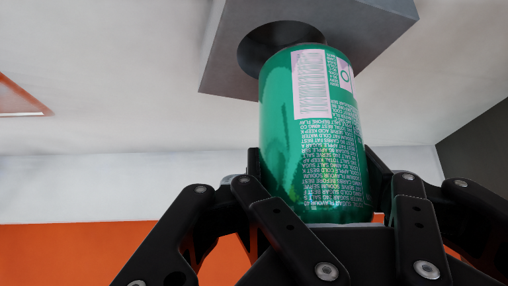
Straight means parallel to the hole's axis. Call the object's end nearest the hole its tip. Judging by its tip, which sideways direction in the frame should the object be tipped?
Left
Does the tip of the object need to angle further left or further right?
Further left
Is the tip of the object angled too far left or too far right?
Too far right
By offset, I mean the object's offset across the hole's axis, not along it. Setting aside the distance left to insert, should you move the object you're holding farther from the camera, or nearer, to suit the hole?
Nearer
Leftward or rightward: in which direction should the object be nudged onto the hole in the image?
Leftward
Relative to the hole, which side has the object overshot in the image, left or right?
Right
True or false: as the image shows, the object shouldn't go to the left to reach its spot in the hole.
False
